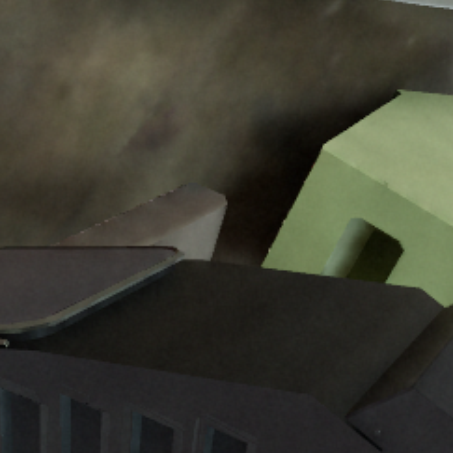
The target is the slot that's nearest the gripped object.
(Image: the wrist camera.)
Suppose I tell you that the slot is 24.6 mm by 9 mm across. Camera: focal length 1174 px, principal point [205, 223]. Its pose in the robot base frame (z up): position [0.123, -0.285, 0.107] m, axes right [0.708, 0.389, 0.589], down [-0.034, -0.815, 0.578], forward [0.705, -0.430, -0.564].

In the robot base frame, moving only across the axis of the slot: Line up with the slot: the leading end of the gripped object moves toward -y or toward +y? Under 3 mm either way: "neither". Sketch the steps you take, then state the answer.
Move to the right ≈ 19.6 mm, along [0.37, 0.43, 0.83]
Move toward the bottom of the picture ≈ 7.2 mm, along [0.17, -0.91, 0.39]
y: 19.6 × 0.43 + 7.2 × -0.91 = 1.9 mm
Final answer: neither
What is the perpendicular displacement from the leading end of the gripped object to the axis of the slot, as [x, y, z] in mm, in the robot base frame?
[8.5, 1.8, 19.0]
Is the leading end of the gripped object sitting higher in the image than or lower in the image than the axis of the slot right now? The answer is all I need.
higher
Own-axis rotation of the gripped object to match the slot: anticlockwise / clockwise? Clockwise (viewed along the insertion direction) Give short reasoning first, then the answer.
Across its leading end, its midline runs from [169, 245] to [211, 265]
Matched to the slot, that would run from [171, 242] to [210, 268]
So it's rolled about 9° anticlockwise
Final answer: clockwise
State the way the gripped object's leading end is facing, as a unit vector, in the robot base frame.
[0.92, -0.04, -0.39]
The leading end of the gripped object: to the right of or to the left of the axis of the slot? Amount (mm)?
left, 19.6 mm
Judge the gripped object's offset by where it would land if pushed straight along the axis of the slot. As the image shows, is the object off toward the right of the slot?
No
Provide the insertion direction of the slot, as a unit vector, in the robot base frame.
[0.91, 0.00, -0.41]
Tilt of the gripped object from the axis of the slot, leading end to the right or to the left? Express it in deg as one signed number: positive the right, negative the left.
0
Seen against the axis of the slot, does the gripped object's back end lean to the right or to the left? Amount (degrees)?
0 degrees
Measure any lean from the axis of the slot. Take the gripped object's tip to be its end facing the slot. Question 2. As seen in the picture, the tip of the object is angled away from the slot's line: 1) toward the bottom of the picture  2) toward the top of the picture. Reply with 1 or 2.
1
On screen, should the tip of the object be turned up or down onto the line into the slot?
up
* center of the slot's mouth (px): [342, 296]
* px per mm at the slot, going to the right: 6.5
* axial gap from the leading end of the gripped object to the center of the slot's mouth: 11.2 mm
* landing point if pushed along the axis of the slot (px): [221, 234]
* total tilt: 2 degrees
